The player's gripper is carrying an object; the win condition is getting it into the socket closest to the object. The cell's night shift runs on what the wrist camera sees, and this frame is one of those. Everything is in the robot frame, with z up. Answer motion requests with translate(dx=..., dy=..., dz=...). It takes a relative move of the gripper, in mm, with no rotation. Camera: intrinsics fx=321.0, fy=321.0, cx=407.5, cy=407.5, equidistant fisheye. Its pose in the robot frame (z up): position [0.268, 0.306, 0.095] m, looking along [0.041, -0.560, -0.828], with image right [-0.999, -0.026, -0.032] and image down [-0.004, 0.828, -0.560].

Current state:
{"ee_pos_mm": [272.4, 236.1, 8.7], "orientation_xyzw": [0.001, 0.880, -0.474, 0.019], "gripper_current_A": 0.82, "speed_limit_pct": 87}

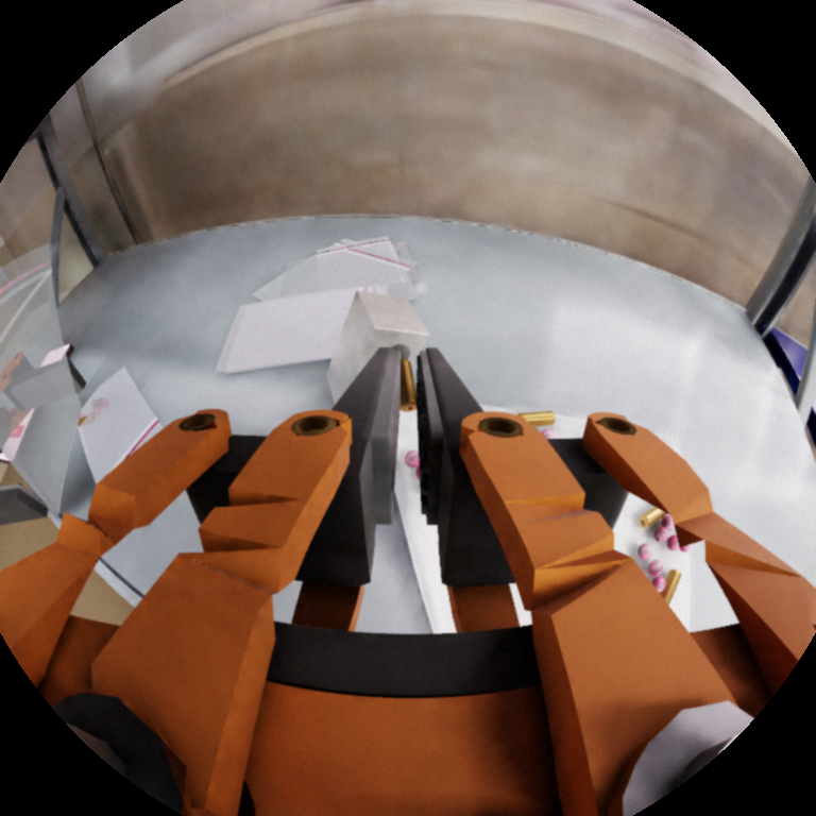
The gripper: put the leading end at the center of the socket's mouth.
translate(dx=3.0, dy=-9.0, dz=-5.5)

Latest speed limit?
87%
